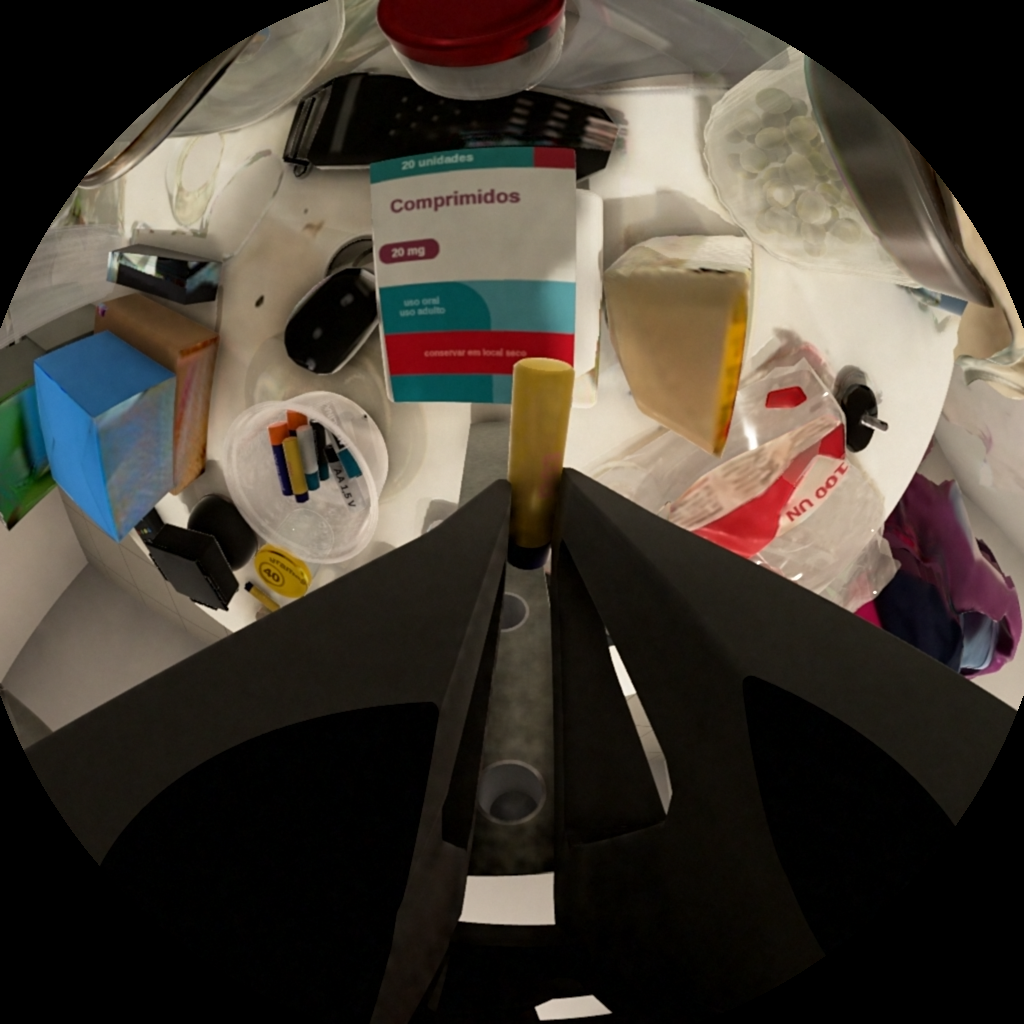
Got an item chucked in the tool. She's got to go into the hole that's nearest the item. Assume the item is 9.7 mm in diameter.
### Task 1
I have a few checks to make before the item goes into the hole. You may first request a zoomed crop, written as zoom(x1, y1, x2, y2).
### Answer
zoom(400, 410, 740, 750)
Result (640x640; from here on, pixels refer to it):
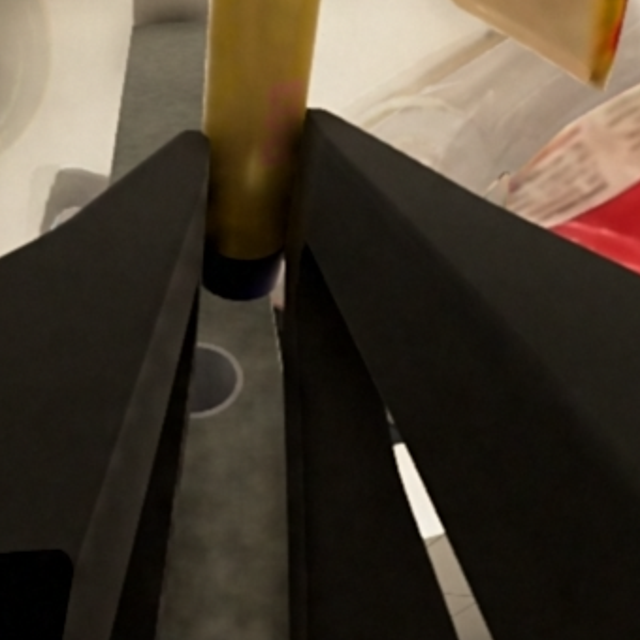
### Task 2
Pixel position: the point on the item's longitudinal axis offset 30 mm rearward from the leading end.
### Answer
[261, 41]
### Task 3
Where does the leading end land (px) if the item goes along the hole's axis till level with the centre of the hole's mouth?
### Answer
[238, 384]
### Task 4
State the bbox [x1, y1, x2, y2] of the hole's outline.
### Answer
[148, 346, 237, 413]
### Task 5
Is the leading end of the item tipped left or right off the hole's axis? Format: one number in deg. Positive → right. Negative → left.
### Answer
-5
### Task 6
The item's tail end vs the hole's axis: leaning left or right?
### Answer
Right
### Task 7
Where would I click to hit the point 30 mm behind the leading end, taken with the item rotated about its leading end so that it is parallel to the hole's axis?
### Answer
[230, 36]
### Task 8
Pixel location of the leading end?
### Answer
[236, 282]
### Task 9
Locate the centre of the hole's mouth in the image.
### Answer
[192, 378]
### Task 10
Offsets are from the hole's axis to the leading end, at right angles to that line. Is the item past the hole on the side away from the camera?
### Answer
No
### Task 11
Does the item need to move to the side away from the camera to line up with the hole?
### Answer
Yes
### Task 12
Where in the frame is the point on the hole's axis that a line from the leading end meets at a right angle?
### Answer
[183, 277]
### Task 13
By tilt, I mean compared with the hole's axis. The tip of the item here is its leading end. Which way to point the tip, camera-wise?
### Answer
Toward the camera.
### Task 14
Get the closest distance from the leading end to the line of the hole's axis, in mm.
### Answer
6.3 mm
